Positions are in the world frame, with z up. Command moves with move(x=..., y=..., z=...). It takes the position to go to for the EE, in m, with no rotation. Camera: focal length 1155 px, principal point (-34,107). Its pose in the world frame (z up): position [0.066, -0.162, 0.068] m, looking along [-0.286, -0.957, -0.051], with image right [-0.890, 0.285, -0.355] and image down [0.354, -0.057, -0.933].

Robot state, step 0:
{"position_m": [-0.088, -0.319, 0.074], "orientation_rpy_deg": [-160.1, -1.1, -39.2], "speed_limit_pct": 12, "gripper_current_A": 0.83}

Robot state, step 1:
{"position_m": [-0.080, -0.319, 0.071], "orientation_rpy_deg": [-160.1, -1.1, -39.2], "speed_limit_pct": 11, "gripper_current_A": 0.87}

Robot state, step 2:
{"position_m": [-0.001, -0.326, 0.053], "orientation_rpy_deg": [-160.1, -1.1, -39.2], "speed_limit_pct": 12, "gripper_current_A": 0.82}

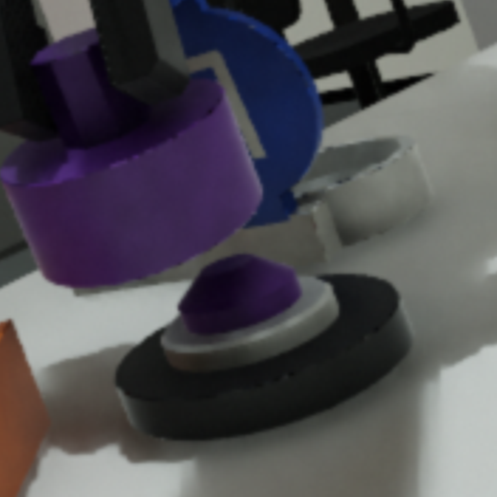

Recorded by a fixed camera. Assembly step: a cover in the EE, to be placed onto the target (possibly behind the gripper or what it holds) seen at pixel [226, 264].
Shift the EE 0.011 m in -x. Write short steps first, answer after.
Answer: Now at [-0.001, -0.326, 0.053]
Move by [-0.011, 0.000, 0.000]
x: -0.001 - 0.011 = -0.012
y: -0.326 + 0.000 = -0.326
z: 0.053 + 0.000 = 0.053
Answer: move(x=-0.012, y=-0.326, z=0.053)
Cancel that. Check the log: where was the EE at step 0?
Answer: [-0.088, -0.319, 0.074]
